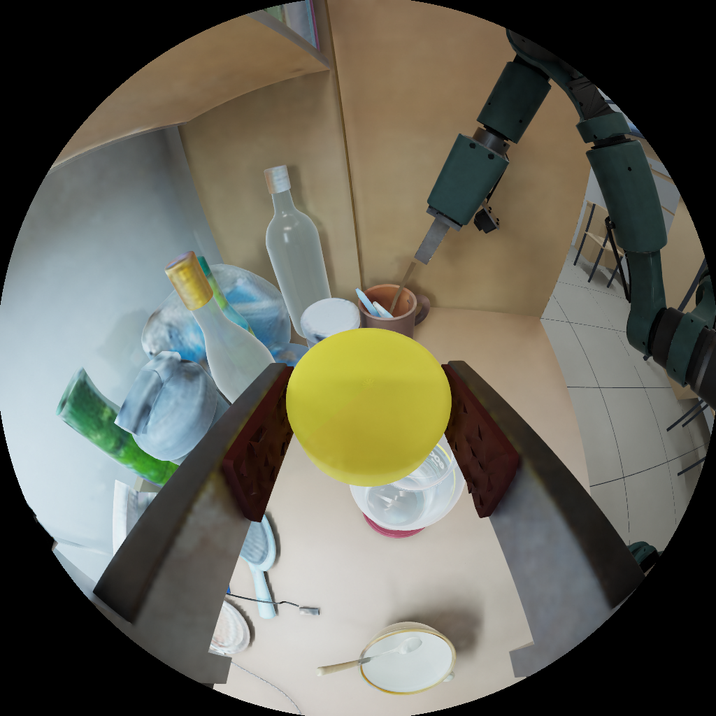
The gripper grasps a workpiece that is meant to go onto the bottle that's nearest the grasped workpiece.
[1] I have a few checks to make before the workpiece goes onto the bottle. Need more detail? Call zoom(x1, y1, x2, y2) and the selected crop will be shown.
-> zoom(190, 300, 510, 620)
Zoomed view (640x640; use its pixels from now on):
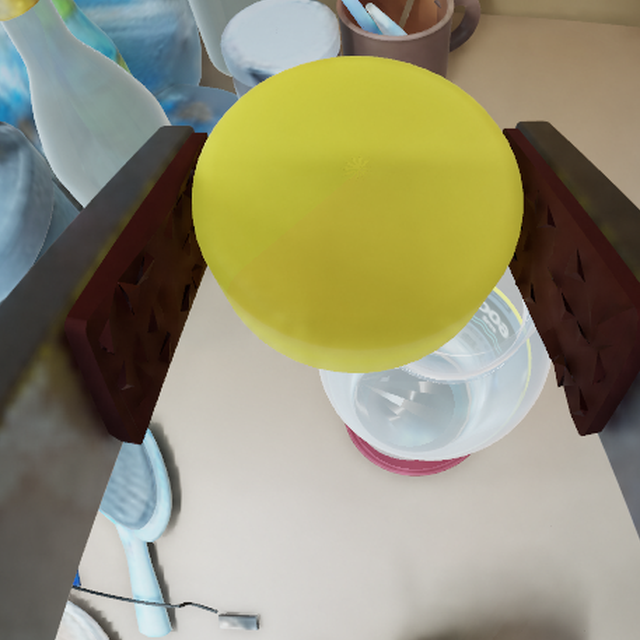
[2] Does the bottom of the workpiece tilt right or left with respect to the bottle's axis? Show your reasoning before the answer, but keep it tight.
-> Bottom at (355, 233)
10 mm back along its center line: (357, 200)
If it were straight, that would be at (351, 198)
The difference has a component of 6.7 px right
At about 7.92 px/mm, that's 6.7 / 7.92 = 0.8 mm
Its upper end leans asin(0.8 / 10) = 5° that way, so its bottom points left
So: left
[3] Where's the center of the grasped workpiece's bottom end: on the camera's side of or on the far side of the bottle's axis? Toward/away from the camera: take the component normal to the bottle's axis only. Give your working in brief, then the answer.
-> Bottom at (355, 233), bottle at (461, 272)
Gap along the axis ≈ 26.9 mm
Pushed straight on, it lands at (364, 294)
Its miss has a component of 32.0 px towards the camera
Scale that way ≈ 4.84 px/mm
Offset = 32.0 / 4.84 = 6.6 mm
So: camera's side
